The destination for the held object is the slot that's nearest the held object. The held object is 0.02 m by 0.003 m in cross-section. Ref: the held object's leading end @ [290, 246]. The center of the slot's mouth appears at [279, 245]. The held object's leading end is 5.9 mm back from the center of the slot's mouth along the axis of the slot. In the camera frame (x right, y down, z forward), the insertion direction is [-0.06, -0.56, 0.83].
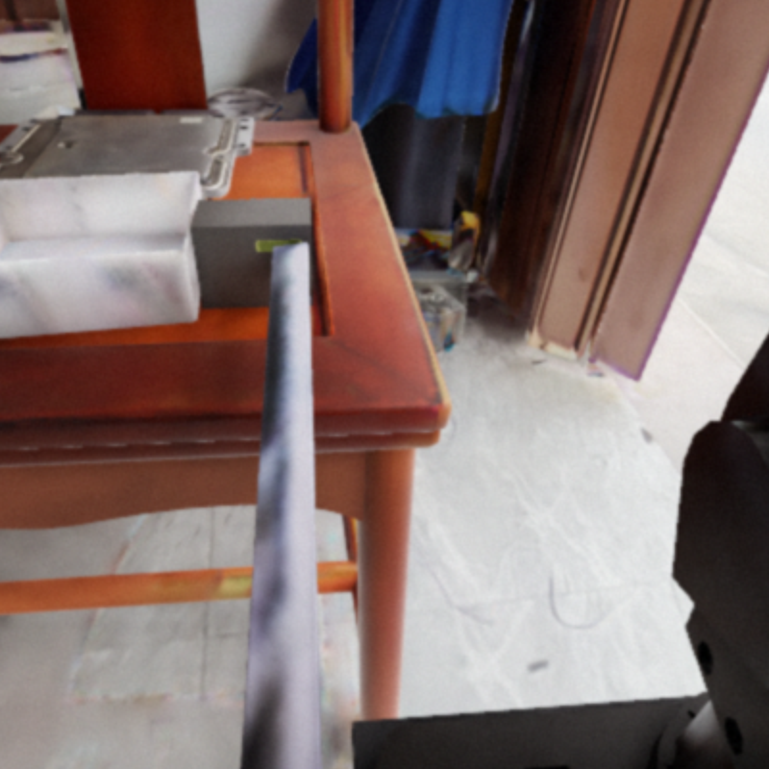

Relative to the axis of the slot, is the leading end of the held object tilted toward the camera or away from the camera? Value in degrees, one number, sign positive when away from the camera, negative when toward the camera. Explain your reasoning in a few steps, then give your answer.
If it were straight, the held object would be seen about 31° from end-on
It's seen about 33° from end-on
Its back end leans 33 - 31 = 2° away from the camera, so its leading end points toward the camera
So: -2
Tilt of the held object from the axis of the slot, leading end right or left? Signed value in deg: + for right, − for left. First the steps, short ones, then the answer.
Leading end at [290, 246]
50 mm back along its center line: [289, 302]
If it were straight, that would be at [289, 299]
The difference has a component of 0.2 px right
At about 2.05 px/mm, that's 0.2 / 2.05 = 0.1 mm
Its back end leans asin(0.1 / 50) = 0° that way
So: 0
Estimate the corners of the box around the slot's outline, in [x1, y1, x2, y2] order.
[257, 240, 300, 251]
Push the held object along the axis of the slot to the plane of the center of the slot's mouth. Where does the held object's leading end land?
[290, 241]
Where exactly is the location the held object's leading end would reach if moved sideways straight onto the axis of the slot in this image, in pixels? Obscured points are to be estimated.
[279, 251]
